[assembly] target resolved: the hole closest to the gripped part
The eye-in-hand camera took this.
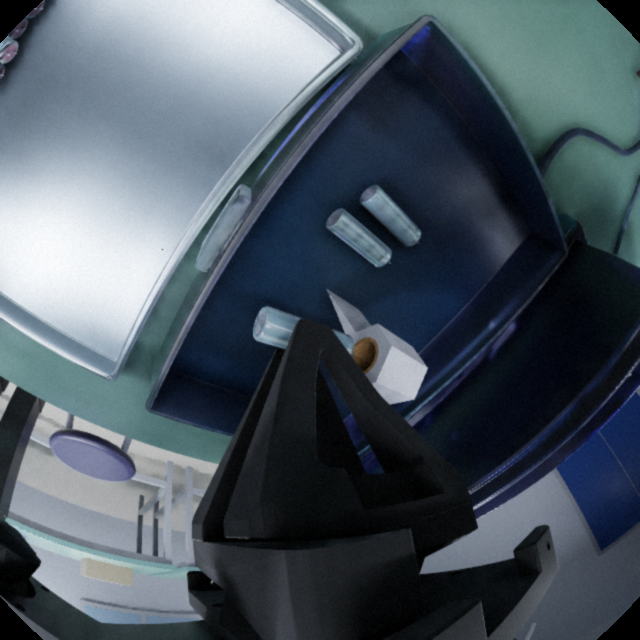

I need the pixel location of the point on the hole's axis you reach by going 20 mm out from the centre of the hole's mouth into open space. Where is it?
(330, 339)
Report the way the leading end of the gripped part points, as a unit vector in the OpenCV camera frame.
[0.82, 0.30, 0.48]
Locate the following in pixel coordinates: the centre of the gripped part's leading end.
(352, 352)
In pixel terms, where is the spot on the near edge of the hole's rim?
(373, 361)
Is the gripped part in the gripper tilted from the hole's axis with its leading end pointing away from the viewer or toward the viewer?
toward
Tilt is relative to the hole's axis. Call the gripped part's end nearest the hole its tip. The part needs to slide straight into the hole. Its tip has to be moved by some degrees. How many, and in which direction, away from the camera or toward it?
2.9 degrees, away from the camera.
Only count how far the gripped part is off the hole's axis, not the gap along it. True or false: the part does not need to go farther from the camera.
True
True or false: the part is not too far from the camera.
False
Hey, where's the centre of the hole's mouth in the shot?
(362, 356)
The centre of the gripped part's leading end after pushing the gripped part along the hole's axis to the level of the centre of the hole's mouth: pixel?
(359, 355)
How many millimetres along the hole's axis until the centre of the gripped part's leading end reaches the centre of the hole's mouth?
4.5 mm
